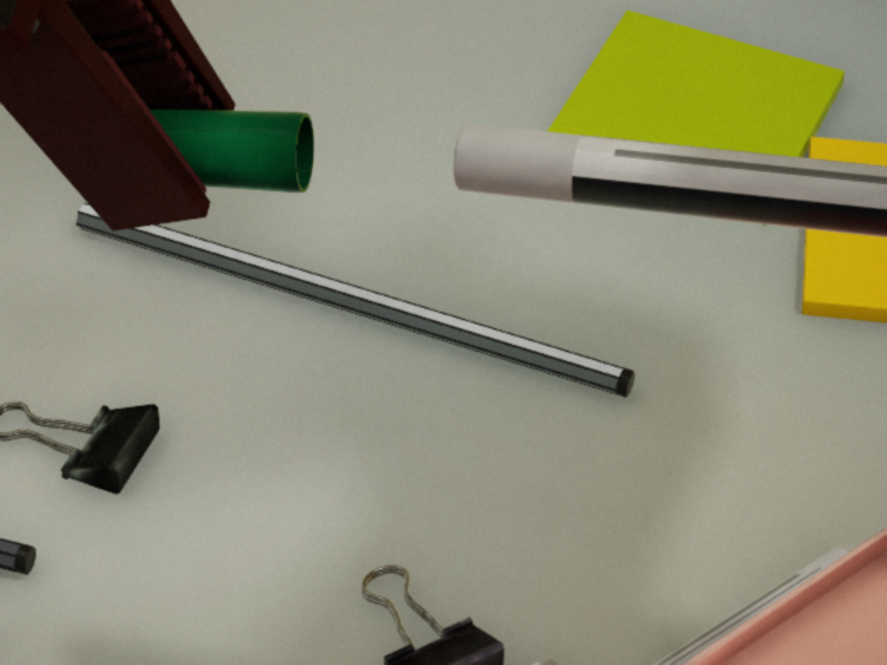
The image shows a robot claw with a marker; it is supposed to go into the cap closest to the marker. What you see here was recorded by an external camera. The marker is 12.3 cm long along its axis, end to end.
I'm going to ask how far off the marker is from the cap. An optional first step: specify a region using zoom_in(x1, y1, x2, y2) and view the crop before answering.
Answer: zoom_in(240, 0, 740, 500)
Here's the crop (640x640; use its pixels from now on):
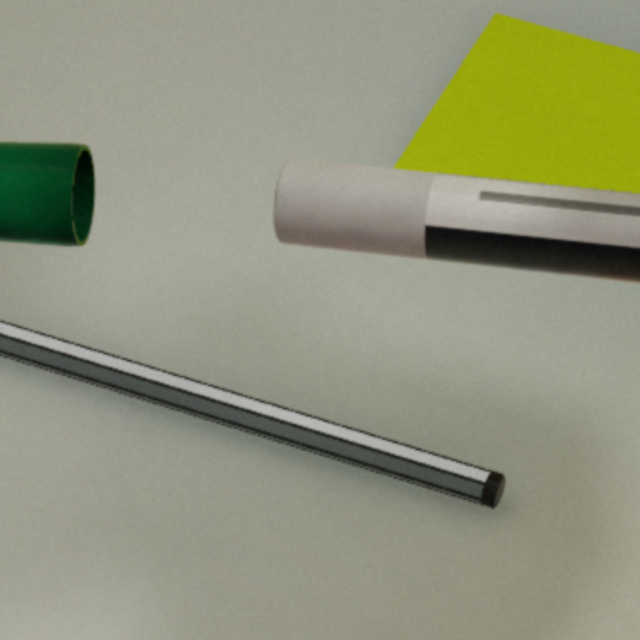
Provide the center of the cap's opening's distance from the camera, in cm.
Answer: 53.4 cm
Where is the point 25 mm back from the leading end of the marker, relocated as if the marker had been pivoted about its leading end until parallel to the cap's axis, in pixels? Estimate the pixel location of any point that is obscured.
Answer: (442, 207)
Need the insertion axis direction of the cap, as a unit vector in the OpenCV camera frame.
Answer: [-0.98, -0.05, 0.17]
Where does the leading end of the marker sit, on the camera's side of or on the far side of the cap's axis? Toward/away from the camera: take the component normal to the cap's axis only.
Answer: Far side
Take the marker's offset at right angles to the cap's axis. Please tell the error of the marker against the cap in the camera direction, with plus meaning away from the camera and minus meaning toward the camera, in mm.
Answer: +2 mm
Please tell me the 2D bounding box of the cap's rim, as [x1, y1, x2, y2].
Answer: [72, 149, 93, 241]
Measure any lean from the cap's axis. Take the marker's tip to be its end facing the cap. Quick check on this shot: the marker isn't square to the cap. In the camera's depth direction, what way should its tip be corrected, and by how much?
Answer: Toward the camera, 4°
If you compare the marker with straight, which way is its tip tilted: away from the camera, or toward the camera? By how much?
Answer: Away from the camera, 4 degrees
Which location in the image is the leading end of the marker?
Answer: (282, 200)
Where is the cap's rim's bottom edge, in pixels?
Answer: (81, 241)
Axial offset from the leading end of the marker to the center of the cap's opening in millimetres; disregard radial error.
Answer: 31 mm
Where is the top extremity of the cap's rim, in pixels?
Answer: (85, 149)
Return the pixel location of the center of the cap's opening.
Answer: (83, 195)
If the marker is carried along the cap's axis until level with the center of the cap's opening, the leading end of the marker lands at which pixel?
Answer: (86, 192)
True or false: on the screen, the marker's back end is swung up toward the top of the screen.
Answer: False
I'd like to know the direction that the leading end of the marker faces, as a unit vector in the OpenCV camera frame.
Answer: [-0.97, -0.12, 0.23]
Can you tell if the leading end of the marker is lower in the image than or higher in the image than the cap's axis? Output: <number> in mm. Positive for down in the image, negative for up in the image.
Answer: -1
